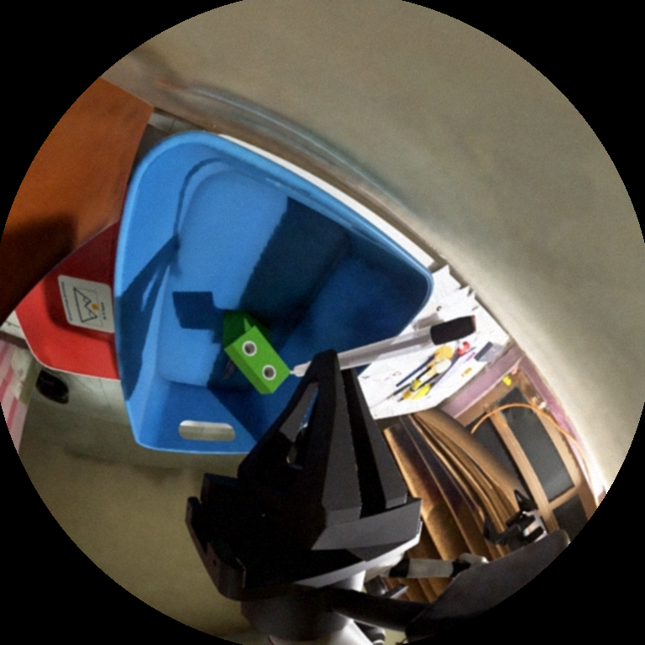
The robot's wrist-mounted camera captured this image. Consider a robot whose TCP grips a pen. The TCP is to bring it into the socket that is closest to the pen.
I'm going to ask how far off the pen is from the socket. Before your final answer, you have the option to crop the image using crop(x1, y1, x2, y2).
crop(230, 320, 330, 420)
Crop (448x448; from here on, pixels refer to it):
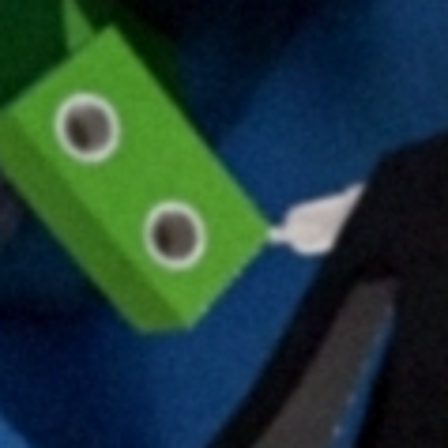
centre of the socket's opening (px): (174, 235)
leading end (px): (272, 236)
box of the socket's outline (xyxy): [151, 208, 198, 261]
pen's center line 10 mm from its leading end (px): (309, 228)
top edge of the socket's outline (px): (168, 208)
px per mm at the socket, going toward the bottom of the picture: 5.9
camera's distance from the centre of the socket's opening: 17.7 cm
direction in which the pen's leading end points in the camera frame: [-0.63, 0.29, 0.72]
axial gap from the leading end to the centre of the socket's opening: 27.6 mm
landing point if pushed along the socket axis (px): (185, 256)
